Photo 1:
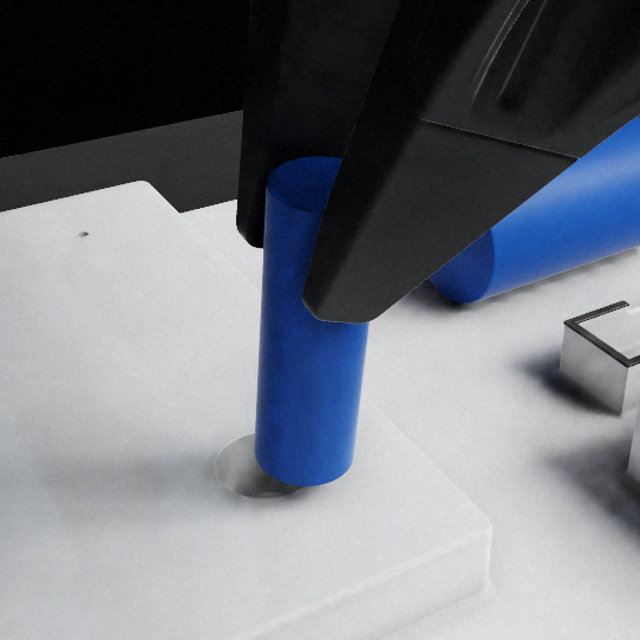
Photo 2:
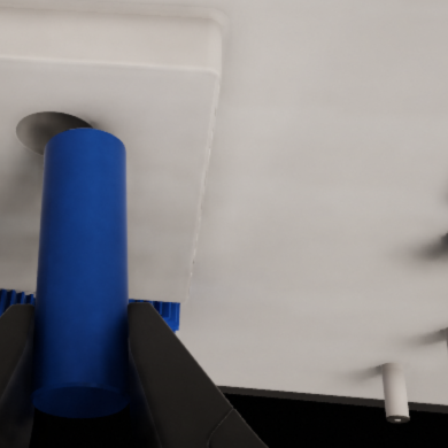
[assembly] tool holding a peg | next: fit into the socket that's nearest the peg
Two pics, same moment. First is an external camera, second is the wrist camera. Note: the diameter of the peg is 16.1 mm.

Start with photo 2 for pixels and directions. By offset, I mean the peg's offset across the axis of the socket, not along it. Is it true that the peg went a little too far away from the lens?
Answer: No
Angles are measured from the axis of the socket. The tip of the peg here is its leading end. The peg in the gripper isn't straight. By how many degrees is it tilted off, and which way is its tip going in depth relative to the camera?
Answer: 3°, tip away from the camera
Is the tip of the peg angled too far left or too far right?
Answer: Too far left
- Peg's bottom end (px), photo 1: [304, 452]
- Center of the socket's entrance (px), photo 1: [266, 463]
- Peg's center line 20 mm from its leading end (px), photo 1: [312, 354]
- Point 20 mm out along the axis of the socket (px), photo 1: [261, 364]
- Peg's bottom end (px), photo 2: [85, 150]
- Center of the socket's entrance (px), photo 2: [56, 136]
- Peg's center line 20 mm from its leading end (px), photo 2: [83, 240]
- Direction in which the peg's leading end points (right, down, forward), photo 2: [0.00, -0.79, 0.61]
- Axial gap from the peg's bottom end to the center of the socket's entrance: 5 mm
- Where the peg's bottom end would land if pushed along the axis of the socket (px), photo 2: [88, 128]
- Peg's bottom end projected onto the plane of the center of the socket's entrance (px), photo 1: [304, 478]
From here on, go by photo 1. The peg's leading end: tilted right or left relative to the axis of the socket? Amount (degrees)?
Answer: 4 deg left
